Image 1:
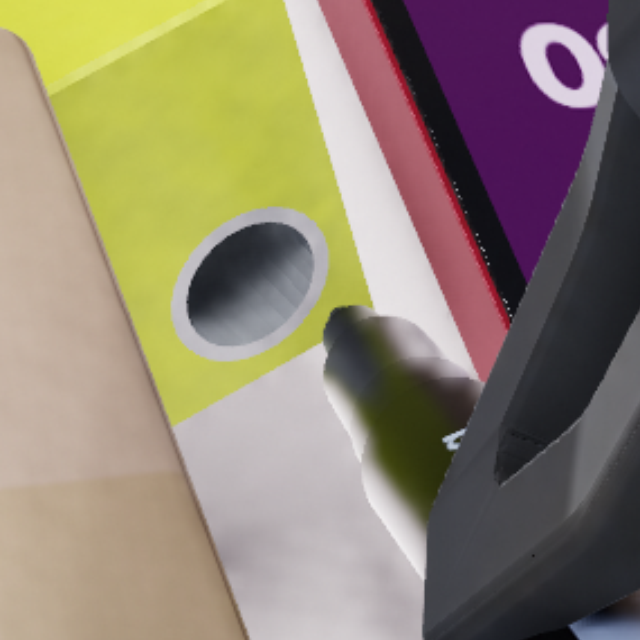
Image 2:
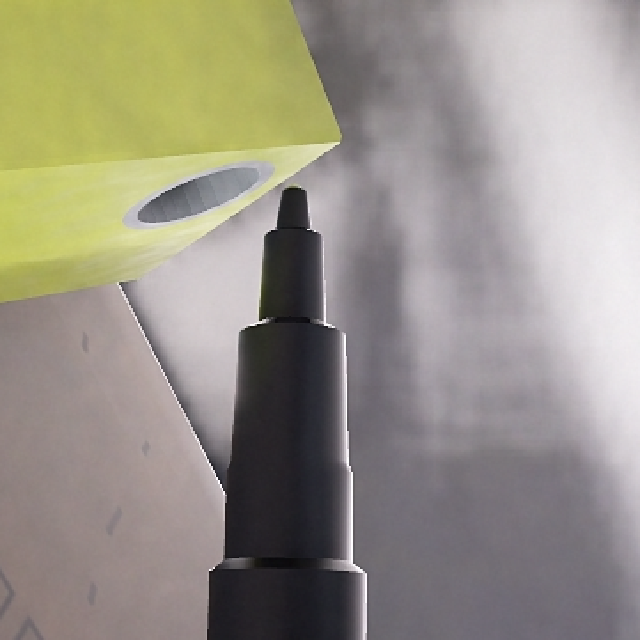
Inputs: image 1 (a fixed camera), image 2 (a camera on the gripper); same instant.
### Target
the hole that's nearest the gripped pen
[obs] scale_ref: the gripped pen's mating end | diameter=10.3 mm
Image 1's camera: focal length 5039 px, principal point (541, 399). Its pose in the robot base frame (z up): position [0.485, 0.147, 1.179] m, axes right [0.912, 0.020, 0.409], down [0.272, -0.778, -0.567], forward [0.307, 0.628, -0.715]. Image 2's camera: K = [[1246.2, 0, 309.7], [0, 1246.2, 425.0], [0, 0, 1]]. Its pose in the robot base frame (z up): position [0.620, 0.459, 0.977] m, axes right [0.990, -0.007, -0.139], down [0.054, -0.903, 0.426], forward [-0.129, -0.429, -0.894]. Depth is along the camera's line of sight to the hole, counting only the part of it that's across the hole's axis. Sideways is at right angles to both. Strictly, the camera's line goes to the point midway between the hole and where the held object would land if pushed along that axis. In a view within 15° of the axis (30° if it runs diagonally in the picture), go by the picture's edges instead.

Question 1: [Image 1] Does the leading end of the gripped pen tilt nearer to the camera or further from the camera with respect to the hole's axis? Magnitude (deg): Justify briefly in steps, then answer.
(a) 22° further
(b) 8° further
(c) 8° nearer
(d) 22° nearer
If it were straight, the gripped pen would be seen about 45° from end-on
It's seen about 23° from end-on
Its back end leans 45 - 23 = 22° nearer to the camera, so its leading end points further from the camera
Answer: a

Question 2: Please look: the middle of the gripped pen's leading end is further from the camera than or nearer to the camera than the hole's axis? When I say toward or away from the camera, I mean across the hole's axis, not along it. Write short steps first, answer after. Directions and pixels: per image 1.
Image 1: leading end at (338, 315), hole at (250, 284)
Image 2: leading end at (294, 182), hole at (199, 196)
Let g be the gap along the axis, d the offset away from image 1's camera, and s the offset to the right in image 1
s ≈ 3.7 mm
In image 1 it looks 7.2 mm out along the axis: 0.7 g + 0.72 d = 7.2
In image 2 it looks 9.0 mm across the axis (right is positive): 0.91 d + 0.41 s = 9.0
Solving: g = 1.8 mm, d = 8.2 mm
Answer: further

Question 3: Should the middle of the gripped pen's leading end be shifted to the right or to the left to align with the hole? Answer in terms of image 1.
left

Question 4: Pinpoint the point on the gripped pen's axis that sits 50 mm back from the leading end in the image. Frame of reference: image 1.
(489, 516)

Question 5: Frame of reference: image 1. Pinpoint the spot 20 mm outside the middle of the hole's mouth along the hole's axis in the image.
(365, 406)

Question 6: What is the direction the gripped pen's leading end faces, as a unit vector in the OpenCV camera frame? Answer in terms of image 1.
[-0.27, -0.33, 0.90]

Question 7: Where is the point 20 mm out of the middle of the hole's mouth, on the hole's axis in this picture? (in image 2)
(273, 391)

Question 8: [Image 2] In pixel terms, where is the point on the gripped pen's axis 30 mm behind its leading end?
(289, 495)

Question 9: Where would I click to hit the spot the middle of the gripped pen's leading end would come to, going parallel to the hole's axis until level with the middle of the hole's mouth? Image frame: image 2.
(287, 163)

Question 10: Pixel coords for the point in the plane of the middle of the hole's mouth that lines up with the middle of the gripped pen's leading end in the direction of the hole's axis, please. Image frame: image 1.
(327, 303)
